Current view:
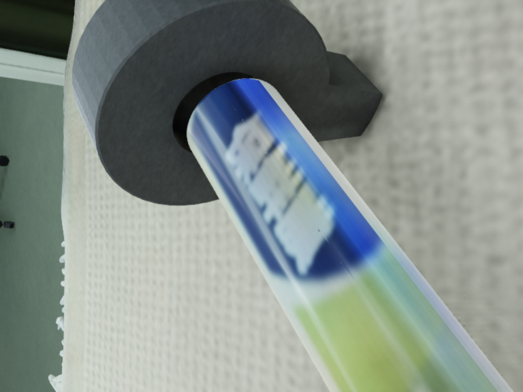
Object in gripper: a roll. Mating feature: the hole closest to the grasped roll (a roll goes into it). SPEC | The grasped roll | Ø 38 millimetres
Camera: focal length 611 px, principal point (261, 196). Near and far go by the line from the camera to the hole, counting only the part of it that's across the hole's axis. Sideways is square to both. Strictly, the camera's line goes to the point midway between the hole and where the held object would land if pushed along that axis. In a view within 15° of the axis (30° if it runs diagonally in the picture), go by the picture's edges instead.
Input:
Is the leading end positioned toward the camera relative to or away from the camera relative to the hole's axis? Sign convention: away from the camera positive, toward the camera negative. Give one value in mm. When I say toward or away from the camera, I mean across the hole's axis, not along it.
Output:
-3.1

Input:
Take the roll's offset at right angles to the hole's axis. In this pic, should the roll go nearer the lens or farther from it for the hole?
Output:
Farther

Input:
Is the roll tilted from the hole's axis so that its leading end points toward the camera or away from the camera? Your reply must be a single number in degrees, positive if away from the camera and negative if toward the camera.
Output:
0.7

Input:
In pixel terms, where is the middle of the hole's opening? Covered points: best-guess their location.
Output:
(220, 115)

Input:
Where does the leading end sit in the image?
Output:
(233, 120)

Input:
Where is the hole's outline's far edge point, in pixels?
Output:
(239, 143)

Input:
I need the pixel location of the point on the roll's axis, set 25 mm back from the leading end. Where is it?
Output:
(263, 163)

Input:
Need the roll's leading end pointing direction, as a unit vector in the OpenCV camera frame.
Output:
[-0.43, -0.67, 0.61]

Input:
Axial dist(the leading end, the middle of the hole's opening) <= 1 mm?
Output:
no

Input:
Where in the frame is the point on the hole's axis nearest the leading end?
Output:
(230, 129)

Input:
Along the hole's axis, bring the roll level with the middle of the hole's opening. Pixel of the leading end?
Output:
(224, 106)
